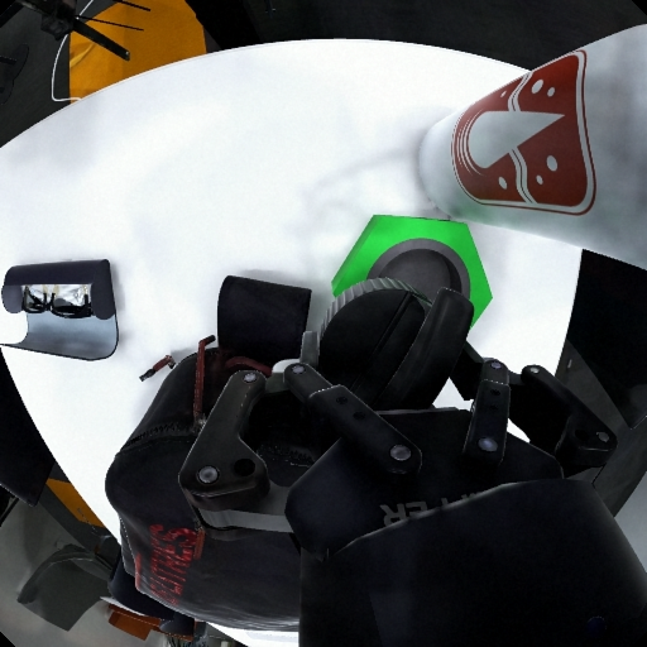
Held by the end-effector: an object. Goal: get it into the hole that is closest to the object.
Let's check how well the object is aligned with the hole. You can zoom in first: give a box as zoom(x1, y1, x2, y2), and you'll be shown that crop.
zoom(240, 170, 520, 450)
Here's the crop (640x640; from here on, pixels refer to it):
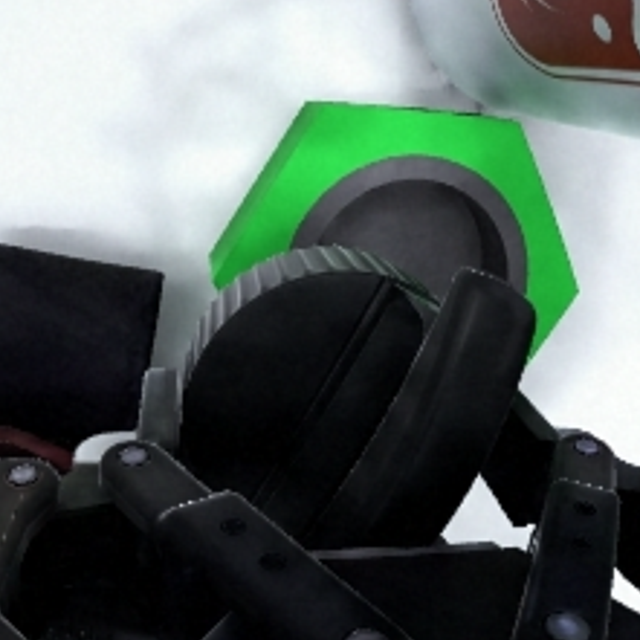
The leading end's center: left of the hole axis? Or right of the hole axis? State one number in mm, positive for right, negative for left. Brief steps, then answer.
Leading end at (320, 376), hole at (411, 285)
Gap along the axis ≈ 52.8 mm
Pushed straight in, it lands at (291, 308)
Its miss has a component of 118.2 px left
Scale that way ≈ 3.0 px/mm
Offset = 118.2 / 3.0 = 39.4 mm
Answer: -39.4
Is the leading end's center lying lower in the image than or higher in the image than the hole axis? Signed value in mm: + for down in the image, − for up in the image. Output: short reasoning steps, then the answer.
Leading end at (320, 376), hole at (411, 285)
Gap along the axis ≈ 52.8 mm
Pushed straight in, it lands at (291, 308)
Its miss has a component of 23.7 px down in the image
Scale that way ≈ 2.96 px/mm
Offset = 23.7 / 2.96 = 8.0 mm
Answer: +8.0
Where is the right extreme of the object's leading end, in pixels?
(447, 375)
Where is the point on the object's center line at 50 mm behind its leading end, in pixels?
(363, 488)
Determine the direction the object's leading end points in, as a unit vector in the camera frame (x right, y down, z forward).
[0.00, -0.39, 0.92]
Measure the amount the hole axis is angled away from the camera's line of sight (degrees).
25°
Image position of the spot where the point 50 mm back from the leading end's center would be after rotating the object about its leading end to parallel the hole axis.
(364, 485)
